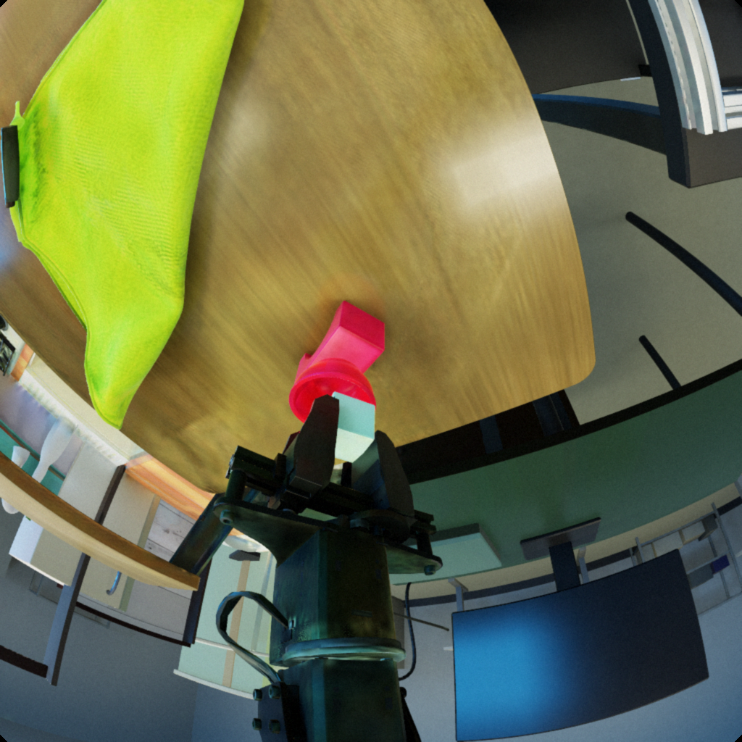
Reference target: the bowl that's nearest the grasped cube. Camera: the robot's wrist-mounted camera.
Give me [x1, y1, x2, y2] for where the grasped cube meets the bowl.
[250, 330, 440, 520]
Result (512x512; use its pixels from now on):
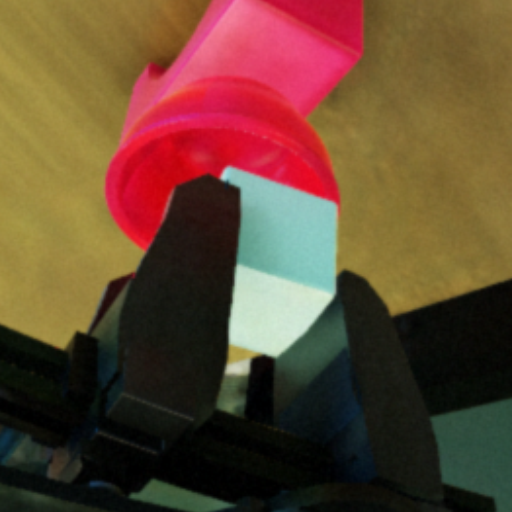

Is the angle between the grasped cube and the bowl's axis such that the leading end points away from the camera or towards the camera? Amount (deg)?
Away, 1°

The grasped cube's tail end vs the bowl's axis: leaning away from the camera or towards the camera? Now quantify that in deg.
Towards, 1°

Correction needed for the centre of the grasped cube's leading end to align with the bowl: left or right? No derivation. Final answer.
Left

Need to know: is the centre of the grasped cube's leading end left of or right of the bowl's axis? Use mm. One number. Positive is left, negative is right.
-8.0

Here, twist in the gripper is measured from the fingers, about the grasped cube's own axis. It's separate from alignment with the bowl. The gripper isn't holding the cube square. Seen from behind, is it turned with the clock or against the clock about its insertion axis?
It's turned against the clock.

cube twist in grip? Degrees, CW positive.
-8°
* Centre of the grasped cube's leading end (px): (260, 219)
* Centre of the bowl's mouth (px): (221, 205)
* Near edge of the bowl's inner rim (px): (228, 129)
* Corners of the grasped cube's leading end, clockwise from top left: (227, 162), (339, 200), (289, 270), (185, 236)
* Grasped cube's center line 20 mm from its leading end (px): (252, 299)
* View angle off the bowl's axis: 48°
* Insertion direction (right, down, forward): [0.03, -0.67, 0.74]
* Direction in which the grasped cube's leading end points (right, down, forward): [0.02, -0.66, 0.75]
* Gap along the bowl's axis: 2.5 mm
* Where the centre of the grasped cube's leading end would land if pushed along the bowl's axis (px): (261, 210)
